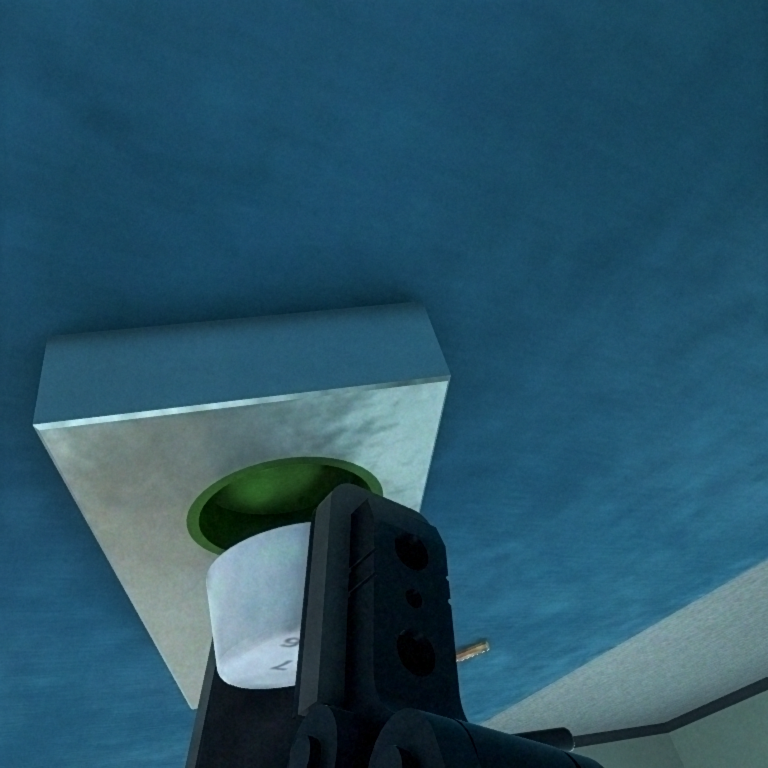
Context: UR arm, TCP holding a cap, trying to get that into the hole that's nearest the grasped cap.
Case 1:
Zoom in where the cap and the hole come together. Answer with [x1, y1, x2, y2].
[80, 350, 460, 730]
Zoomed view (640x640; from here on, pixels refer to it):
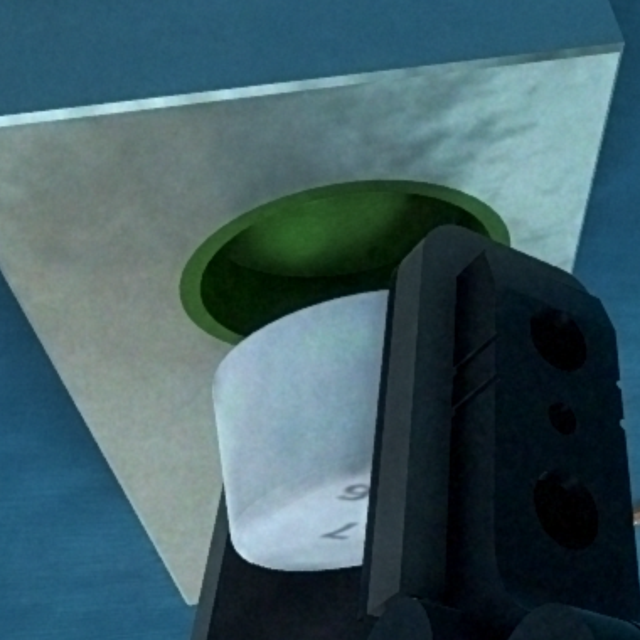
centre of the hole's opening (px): [351, 276]
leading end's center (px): [359, 361]
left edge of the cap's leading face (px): [213, 393]
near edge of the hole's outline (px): [340, 195]
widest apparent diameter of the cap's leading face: 291 px
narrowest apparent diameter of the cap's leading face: 122 px
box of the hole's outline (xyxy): [200, 192, 491, 346]
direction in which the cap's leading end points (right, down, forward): [-0.25, -0.75, 0.61]
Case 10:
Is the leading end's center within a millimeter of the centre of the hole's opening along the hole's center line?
no
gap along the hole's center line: 1.11 cm
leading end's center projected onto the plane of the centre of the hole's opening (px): [347, 275]
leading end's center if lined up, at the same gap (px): [363, 362]
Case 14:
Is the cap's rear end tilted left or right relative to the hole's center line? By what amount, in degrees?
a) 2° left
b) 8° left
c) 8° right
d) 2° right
d
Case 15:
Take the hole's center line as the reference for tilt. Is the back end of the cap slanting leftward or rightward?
It slants rightward.
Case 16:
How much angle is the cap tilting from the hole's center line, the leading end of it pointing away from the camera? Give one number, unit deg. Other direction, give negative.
-1
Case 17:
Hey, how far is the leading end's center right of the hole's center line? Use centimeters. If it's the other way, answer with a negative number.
-0.04
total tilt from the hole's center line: 3°
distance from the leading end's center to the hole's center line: 0.06 cm
